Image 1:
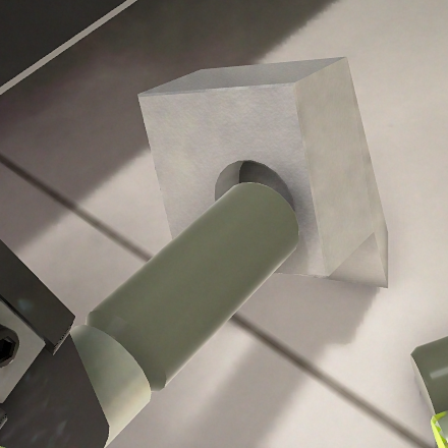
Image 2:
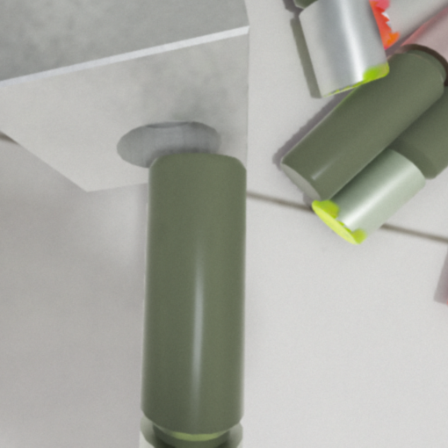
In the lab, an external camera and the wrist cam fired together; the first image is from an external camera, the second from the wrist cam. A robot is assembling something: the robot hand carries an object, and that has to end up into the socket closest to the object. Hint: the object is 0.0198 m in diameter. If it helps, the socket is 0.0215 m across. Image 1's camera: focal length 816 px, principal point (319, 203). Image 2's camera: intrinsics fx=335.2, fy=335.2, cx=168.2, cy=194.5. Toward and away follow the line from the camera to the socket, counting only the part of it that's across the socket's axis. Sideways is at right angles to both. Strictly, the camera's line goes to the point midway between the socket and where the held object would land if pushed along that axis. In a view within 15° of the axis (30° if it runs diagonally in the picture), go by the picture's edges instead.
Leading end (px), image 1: (266, 215)
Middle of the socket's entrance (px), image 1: (253, 204)
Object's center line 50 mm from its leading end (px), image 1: (113, 363)
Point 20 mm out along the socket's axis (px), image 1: (205, 238)
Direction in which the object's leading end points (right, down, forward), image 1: [0.53, -0.54, 0.66]
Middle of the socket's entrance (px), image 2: (169, 148)
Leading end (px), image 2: (197, 162)
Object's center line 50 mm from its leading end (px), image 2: (191, 419)
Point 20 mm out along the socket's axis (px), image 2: (177, 243)
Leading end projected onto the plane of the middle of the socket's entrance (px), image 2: (195, 146)
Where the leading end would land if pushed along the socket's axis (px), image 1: (274, 210)
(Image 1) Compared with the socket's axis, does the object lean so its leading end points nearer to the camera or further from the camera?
Nearer
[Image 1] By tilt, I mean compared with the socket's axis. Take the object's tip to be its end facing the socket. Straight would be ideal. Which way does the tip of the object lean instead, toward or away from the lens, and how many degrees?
Toward the lens, 14°
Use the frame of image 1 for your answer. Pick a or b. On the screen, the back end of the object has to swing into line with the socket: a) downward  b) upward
b
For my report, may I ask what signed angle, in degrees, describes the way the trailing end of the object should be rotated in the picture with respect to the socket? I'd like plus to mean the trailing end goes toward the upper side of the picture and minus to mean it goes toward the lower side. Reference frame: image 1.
+6°
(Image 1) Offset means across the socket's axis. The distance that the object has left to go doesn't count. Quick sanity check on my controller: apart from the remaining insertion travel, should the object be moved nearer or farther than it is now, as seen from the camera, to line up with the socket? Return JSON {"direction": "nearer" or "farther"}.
{"direction": "farther"}
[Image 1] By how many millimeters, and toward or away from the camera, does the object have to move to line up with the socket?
3.9 mm away from the camera.
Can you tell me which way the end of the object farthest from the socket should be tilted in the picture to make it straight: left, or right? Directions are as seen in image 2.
Right
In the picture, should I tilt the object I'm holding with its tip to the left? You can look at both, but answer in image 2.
Yes
